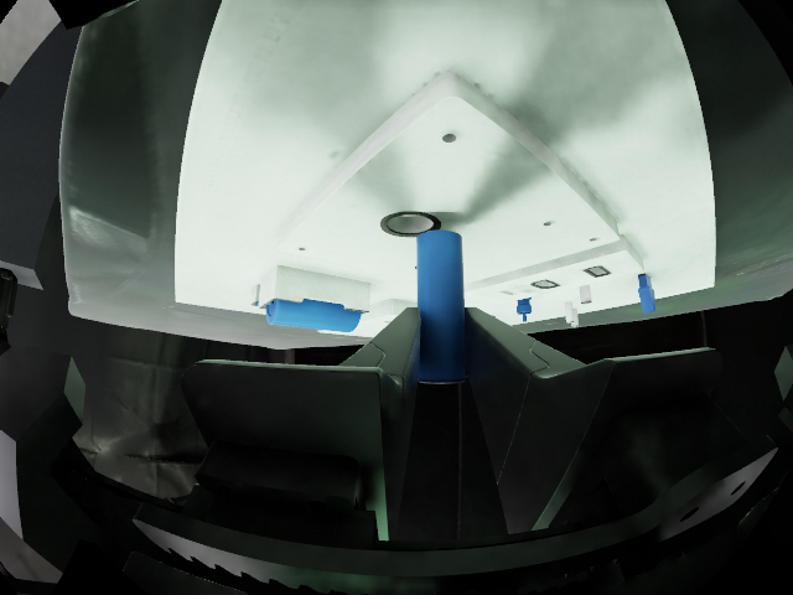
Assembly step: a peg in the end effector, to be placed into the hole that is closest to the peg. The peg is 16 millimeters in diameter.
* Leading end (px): (439,237)
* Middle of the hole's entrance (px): (410,225)
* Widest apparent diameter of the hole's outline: 47 px
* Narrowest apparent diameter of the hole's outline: 20 px
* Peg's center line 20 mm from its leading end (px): (440,293)
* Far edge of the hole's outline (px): (411,234)
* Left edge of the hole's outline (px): (386,226)
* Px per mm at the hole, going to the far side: 1.2
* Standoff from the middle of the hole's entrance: 6 mm
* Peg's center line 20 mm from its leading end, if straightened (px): (441,292)
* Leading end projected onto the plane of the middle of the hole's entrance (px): (438,221)
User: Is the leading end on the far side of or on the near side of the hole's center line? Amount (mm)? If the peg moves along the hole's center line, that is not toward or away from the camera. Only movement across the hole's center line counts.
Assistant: 3 mm to the near side
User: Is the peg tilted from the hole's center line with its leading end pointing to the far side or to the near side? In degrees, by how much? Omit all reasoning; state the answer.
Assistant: 5° to the near side
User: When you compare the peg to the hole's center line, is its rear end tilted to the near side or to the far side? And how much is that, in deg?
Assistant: 5° to the far side
